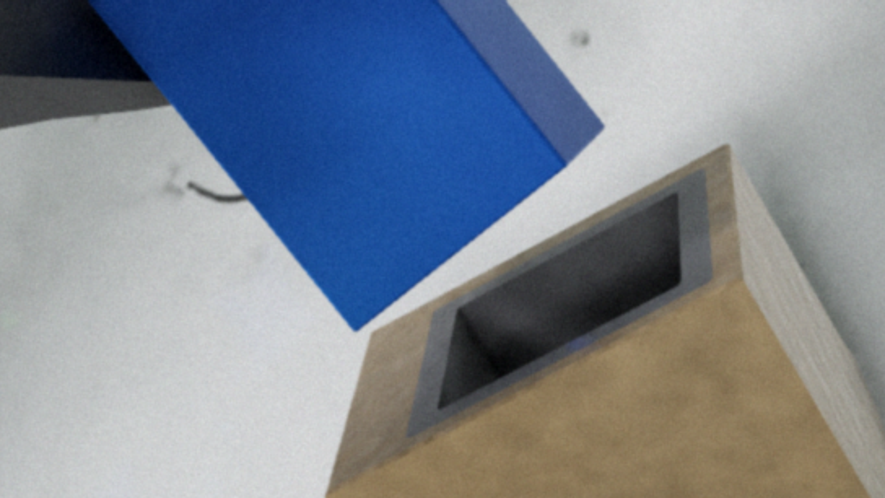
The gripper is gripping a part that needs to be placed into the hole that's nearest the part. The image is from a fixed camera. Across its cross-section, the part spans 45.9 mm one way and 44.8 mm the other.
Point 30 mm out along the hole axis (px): [472, 150]
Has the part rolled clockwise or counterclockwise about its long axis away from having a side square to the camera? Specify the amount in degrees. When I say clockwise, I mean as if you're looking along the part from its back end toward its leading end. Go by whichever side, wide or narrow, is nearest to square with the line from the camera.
14° clockwise
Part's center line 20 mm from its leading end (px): [410, 132]
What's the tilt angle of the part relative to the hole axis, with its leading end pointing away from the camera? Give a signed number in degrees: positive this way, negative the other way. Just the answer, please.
-13
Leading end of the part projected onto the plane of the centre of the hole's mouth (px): [541, 317]
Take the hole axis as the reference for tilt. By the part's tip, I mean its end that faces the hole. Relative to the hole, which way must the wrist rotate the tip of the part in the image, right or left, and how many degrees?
Left, 7 degrees
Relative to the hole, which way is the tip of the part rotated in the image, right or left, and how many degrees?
Right, 7 degrees
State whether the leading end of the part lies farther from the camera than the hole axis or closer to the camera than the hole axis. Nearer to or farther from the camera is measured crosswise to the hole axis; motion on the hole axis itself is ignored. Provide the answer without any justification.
Closer
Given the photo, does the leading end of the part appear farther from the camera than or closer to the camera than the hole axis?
Closer
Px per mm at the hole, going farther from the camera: 1.7
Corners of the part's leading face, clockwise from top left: [353, 334], [413, 279], [607, 126], [567, 165]
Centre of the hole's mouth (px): [562, 296]
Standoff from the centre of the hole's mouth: 18.7 mm
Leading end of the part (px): [485, 226]
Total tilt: 15°
